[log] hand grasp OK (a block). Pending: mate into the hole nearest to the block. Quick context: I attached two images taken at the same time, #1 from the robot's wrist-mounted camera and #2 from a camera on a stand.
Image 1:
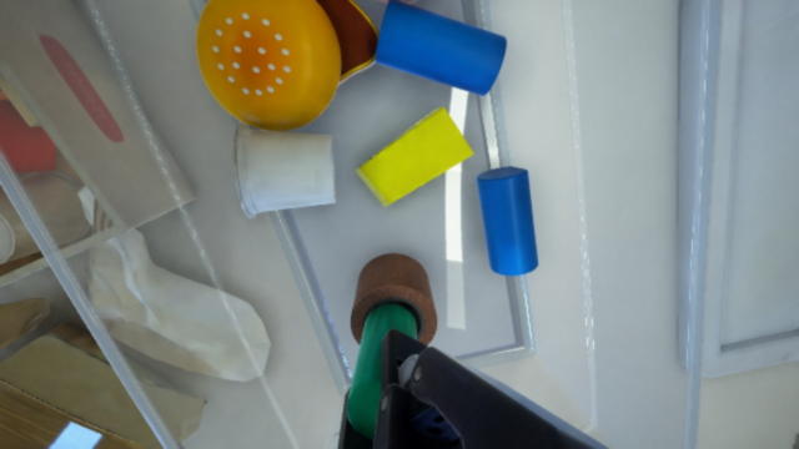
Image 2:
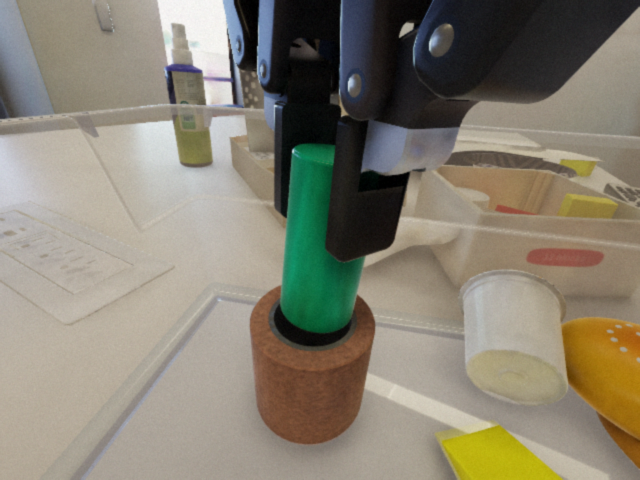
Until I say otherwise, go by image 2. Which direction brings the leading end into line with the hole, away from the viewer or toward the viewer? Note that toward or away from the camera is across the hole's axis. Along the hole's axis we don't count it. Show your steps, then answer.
Image 2: leading end at (316, 307), hole at (313, 315)
Image 1: leading end at (390, 327), hole at (394, 324)
Let g be the gap along the axis, d the offset away from image 2's camera, and s the offset to the right in image 2
s ≈ 1.0 mm
In image 2 it looks 3.4 mm out along the axis: 0.73 g + 0.68 d = 3.4
In image 1 it looks -2.0 mm across the axis (right is positive): -0.92 d - 0.38 s = -2.0
Solving: g = 3.0 mm, d = 1.8 mm
=> Toward

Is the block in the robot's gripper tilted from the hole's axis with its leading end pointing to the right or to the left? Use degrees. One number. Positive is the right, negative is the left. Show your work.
Leading end at (316, 307)
20 mm back along its center line: (323, 264)
If it were straight, that would be at (318, 264)
The difference has a component of 5.0 px to the right
At about 2.75 px/mm, that's 5.0 / 2.75 = 1.8 mm
Its tail end leans asin(1.8 / 20) = 5° that way, so its leading end points to the left
=> -5

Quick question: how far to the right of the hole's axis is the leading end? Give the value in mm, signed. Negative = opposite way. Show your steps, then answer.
Leading end at (316, 307), hole at (313, 315)
Gap along the axis ≈ 2.9 mm
Pushed straight in, it lands at (315, 312)
Its miss has a component of 2.6 px to the right
Scale that way ≈ 2.52 px/mm
Offset = 2.6 / 2.52 = 1.0 mm
=> +1.0

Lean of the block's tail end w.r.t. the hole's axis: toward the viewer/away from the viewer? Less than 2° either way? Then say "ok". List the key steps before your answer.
If it were straight, the block would be seen about 49° from end-on
It's seen about 50° from end-on
Its tail end leans 50 - 49 = 1° away from the viewer, so its leading end points toward the viewer
=> ok
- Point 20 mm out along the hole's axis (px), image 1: (394, 347)
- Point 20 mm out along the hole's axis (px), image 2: (315, 274)
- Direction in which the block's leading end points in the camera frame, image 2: [-0.14, 0.88, 0.46]
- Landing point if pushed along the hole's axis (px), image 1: (390, 324)
